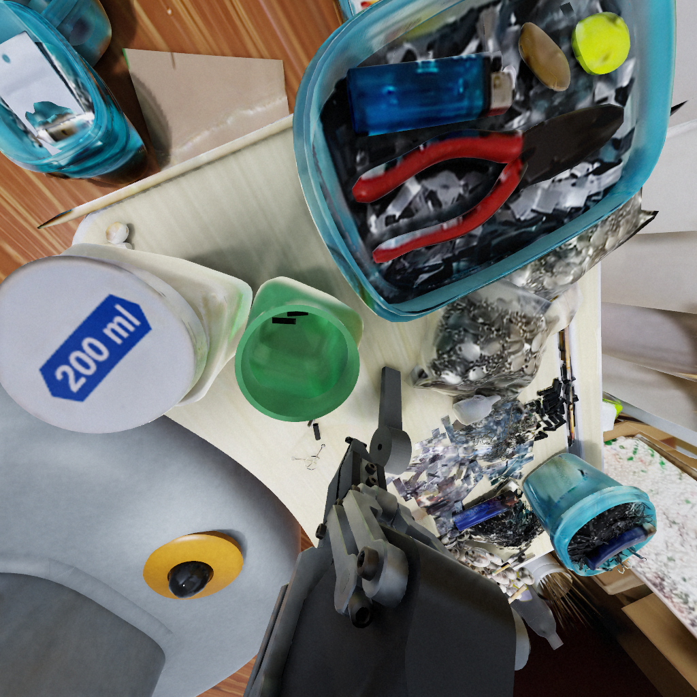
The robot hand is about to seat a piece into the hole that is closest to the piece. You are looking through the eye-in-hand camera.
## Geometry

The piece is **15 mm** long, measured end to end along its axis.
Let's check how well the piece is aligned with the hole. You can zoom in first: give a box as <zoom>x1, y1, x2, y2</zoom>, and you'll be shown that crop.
<zoom>320, 390, 420, 490</zoom>
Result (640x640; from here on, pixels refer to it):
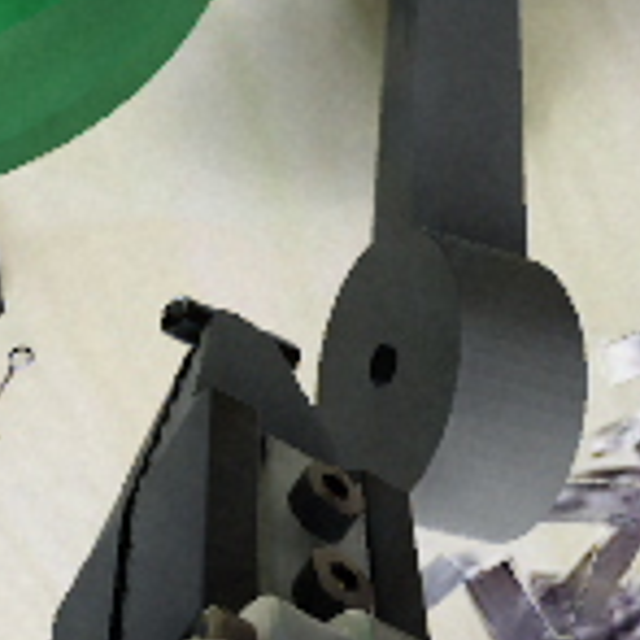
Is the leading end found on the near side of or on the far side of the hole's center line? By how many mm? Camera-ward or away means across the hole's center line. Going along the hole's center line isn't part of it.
7.9 mm to the near side
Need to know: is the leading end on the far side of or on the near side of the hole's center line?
Near side
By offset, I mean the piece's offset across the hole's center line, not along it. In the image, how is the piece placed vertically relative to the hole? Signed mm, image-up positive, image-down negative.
-2.3 mm
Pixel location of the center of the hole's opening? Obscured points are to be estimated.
[383, 365]
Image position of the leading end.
[286, 362]
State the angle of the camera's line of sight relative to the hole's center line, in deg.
60
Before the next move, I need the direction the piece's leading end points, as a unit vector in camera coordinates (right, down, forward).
[0.83, 0.46, 0.30]
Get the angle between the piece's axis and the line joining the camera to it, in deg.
60
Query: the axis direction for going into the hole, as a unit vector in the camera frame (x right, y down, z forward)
[0.89, 0.34, 0.30]
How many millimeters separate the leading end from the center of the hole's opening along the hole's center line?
16.4 mm
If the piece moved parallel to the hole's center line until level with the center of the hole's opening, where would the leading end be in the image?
[414, 394]
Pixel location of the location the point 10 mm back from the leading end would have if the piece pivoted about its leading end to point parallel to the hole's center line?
[205, 342]
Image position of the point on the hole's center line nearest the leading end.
[260, 333]
